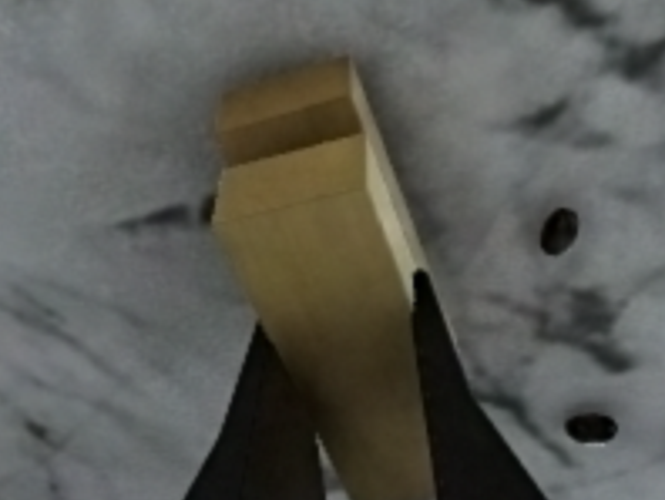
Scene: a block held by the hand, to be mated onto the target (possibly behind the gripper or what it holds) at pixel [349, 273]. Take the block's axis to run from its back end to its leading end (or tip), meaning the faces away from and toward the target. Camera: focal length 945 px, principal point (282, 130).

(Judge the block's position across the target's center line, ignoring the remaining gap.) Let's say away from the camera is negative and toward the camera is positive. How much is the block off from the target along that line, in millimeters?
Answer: -2.0 mm
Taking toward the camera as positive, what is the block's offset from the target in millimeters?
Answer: -2.0 mm
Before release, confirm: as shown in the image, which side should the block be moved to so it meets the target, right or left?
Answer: Left
